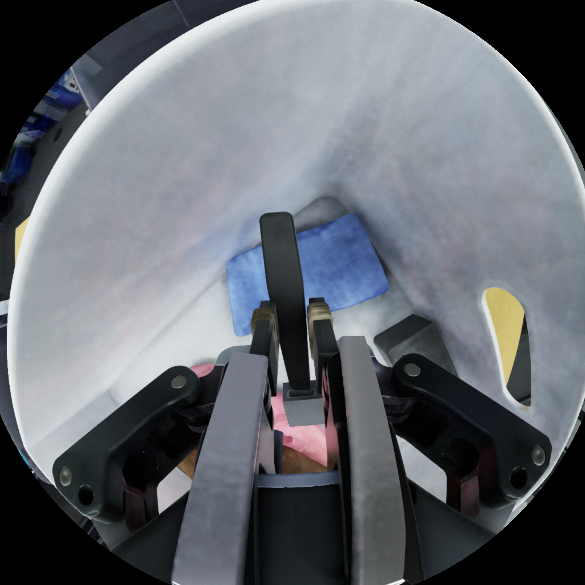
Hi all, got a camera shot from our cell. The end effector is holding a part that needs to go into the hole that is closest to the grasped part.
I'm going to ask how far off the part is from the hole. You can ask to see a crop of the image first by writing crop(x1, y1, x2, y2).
crop(240, 330, 340, 430)
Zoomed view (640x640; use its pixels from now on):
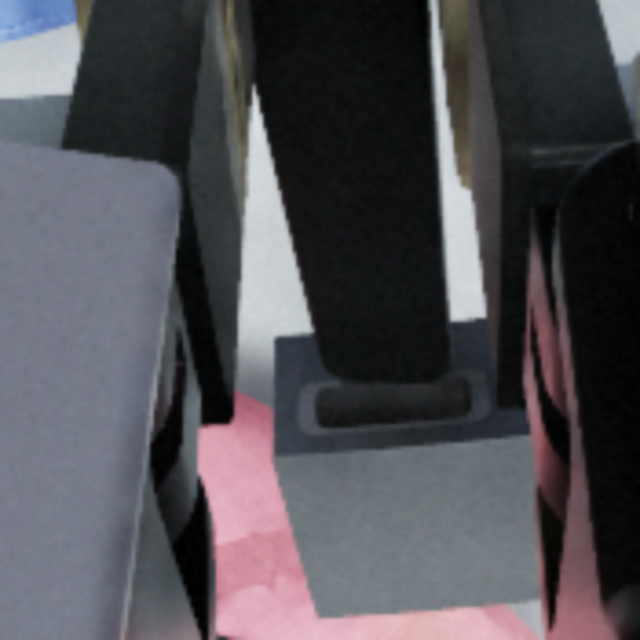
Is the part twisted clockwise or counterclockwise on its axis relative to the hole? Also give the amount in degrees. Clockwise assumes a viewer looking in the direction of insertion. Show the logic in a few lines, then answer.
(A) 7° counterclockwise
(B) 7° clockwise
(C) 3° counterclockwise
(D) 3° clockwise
Across its leading end, its midline runs from (332,371) to (448,373)
Matched to the hole, that would run from (331,377) to (448,367)
So it's rolled about 7° clockwise
=> B
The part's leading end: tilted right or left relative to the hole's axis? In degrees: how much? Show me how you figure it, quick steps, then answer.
Leading end at (390,372)
30 mm back along its center line: (360,168)
If it were straight, that would be at (359,163)
The difference has a component of 0.9 px right
At about 11.89 px/mm, that's 0.9 / 11.89 = 0.1 mm
Its rear end leans asin(0.1 / 30) = 0° that way
=> 0°
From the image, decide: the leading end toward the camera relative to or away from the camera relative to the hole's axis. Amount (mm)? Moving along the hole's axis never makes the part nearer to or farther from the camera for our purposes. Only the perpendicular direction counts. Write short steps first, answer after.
Leading end at (390,372), hole at (393,402)
Gap along the axis ≈ 1.7 mm
Pushed straight in, it lands at (391,382)
Its miss has a component of 20.0 px away from the camera
Scale that way ≈ 7.93 px/mm
Offset = 20.0 / 7.93 = 2.5 mm
=> away, 2.5 mm
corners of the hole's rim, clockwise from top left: (315,387), (469,374), (473,416), (315,429)
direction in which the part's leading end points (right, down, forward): [0.11, 0.87, 0.48]
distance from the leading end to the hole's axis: 2.5 mm
